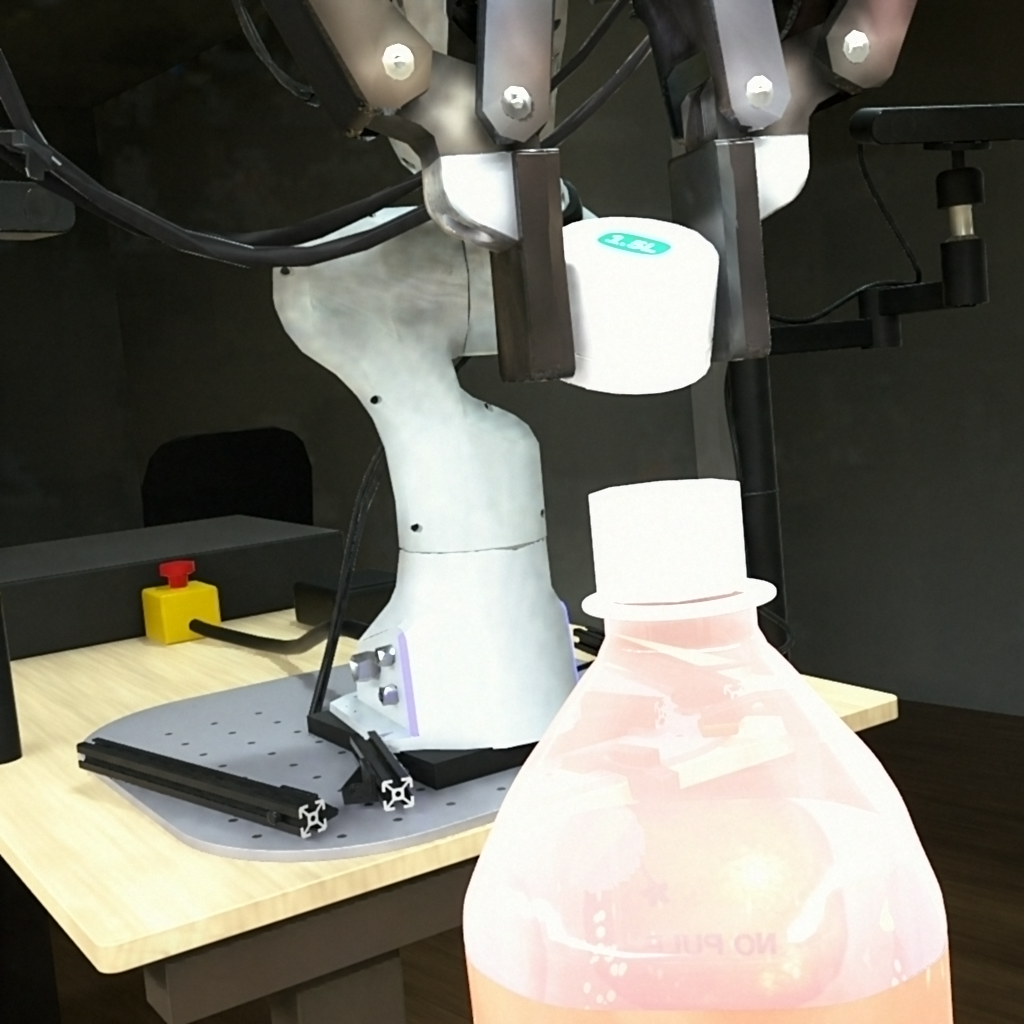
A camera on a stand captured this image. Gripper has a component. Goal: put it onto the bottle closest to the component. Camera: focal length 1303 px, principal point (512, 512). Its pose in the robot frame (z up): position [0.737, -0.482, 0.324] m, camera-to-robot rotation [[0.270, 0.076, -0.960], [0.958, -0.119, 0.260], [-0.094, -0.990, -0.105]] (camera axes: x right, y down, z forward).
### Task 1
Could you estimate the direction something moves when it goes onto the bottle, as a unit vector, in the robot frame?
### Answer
[0.00, 0.00, -1.00]
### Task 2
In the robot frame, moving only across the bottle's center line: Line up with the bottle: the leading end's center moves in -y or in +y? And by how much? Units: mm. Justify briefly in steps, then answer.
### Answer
Move right ≈ 5.4 mm, along [0.36, 0.93, 0.00]
Move away from the camera ≈ -14.1 mm, along [-0.93, 0.36, 0.00]
y: 5.4 × 0.93 + -14.1 × 0.36 = -0.1 mm
=> 0.1 mm -y
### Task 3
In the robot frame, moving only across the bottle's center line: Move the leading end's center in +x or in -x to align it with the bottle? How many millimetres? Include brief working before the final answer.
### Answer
Move right ≈ 5.4 mm, along [0.36, 0.93, 0.00]
Move away from the camera ≈ -14.1 mm, along [-0.93, 0.36, 0.00]
x: 5.4 × 0.36 + -14.1 × -0.93 = 15.1 mm
=> 15.1 mm +x
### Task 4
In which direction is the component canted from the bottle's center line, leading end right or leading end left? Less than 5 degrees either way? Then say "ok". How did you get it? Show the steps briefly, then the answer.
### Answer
Leading end at (621, 357)
20 mm back along its center line: (631, 252)
If it were straight, that would be at (612, 246)
The difference has a component of 18.6 px right
At about 5.69 px/mm, that's 18.6 / 5.69 = 3.3 mm
Its rear end leans asin(3.3 / 20) = 9° that way, so its leading end points left
=> Left
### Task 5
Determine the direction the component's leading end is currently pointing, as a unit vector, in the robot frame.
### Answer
[-0.45, 0.00, -0.89]
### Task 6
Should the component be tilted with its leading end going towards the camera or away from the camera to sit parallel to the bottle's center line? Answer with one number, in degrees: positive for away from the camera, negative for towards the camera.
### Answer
-25
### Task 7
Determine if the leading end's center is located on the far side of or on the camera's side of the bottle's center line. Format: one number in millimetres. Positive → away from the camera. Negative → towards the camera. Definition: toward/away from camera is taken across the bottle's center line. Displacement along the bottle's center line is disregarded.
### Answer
14.1
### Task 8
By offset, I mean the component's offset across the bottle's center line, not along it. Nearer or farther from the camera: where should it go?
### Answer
nearer
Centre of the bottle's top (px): (663, 488)
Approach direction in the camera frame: [0.09, 0.99, 0.10]
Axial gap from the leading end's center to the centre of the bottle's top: 23.0 mm
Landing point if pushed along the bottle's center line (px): (632, 483)
